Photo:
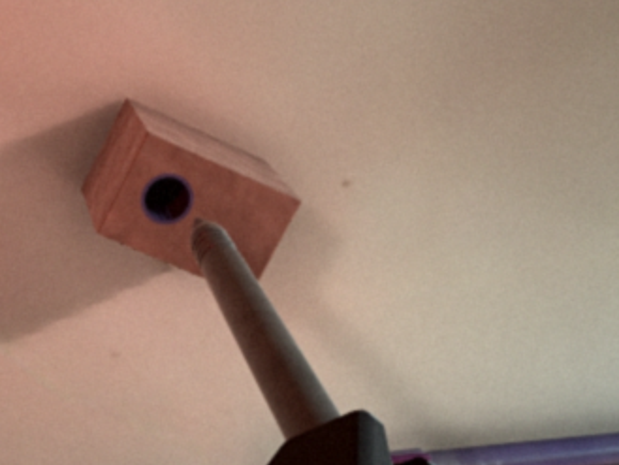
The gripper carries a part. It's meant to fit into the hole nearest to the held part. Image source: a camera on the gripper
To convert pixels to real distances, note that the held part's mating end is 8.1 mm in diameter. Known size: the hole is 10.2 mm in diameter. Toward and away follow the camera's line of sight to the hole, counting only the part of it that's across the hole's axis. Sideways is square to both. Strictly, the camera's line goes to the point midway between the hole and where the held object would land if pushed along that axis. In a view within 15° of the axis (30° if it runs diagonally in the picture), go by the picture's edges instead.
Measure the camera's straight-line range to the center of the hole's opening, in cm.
25.6 cm
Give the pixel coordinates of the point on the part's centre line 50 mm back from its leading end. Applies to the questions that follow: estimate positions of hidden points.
[240, 298]
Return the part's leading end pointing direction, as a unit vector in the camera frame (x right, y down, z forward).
[-0.06, -0.22, 0.97]
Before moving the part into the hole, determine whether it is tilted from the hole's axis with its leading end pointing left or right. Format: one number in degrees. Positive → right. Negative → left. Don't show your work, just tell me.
1
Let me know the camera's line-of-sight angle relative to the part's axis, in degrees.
19 deg
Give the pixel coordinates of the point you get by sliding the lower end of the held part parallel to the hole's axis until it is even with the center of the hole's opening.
[189, 207]
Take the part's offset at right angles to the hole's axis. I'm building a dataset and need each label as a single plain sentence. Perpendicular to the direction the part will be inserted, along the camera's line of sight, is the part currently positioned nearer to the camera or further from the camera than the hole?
It is positioned further from the camera.
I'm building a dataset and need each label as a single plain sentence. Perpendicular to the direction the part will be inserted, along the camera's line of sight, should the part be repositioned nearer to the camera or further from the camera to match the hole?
It should be repositioned nearer to the camera.
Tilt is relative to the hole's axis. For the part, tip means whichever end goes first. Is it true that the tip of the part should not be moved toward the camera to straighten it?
No
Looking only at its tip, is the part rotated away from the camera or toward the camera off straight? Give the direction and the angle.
Away from the camera, 4°
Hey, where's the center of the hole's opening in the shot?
[167, 199]
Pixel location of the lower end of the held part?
[196, 218]
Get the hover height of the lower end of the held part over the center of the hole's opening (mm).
8 mm
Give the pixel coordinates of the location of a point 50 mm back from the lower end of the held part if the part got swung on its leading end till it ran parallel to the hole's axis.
[253, 312]
